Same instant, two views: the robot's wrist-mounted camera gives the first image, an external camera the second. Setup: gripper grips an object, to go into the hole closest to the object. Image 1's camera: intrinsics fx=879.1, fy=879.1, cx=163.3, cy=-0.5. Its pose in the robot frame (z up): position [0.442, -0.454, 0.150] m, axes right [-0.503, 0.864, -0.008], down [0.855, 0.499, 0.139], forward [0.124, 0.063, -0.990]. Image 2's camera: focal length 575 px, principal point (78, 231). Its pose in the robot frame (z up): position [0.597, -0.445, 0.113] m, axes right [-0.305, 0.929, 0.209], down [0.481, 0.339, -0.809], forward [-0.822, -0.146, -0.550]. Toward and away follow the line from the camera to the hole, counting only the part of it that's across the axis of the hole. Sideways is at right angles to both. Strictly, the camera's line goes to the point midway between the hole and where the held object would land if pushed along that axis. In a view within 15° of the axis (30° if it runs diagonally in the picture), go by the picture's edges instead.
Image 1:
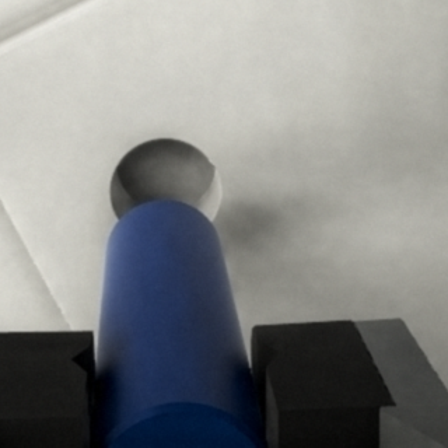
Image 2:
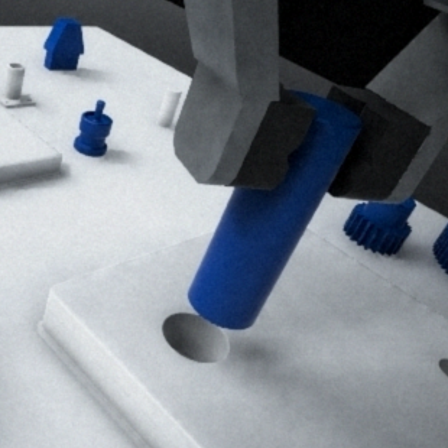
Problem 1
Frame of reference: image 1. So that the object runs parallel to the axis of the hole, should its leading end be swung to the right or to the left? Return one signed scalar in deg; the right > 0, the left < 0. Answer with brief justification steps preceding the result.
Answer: Leading end at (163, 254)
30 mm back along its center line: (172, 372)
If it were straight, that would be at (161, 376)
The difference has a component of 10.5 px to the right
At about 9.54 px/mm, that's 10.5 / 9.54 = 1.1 mm
Its back end leans asin(1.1 / 30) = 2° that way, so its leading end points to the left
Final answer: 2
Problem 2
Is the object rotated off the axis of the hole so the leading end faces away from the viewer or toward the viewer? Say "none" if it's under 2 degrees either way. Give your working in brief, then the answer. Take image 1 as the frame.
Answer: If it were straight, the object would be seen about 24° from end-on
It's seen about 23° from end-on
Its back end leans 24 - 23 = 1° toward the viewer, so its leading end points away from the viewer
Final answer: none
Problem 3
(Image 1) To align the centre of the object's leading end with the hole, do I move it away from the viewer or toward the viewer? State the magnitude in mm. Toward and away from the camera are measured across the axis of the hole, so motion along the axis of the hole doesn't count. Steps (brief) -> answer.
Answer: Image 1: leading end at (163, 254), hole at (165, 192)
Image 2: leading end at (220, 306), hole at (195, 336)
Let g be the gap along the axis, d the offset away from image 1's camera, and s the offset to the right in image 1
s ≈ -0.1 mm
In image 1 it looks 8.4 mm out along the axis: 0.35 g + 0.94 d = 8.4
In image 2 it looks 8.6 mm out along the axis: 0.78 g - 0.51 d + 0.38 s = 8.6
Solving: g = 13.6 mm, d = 3.9 mm
Final answer: 3.9 mm toward
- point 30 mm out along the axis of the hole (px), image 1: (164, 281)
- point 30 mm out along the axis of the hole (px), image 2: (240, 239)
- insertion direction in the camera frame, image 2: [-0.21, 0.81, 0.55]
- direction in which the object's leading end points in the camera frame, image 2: [-0.24, 0.81, 0.53]
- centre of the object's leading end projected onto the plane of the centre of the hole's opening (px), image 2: (201, 348)
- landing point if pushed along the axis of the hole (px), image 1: (164, 216)
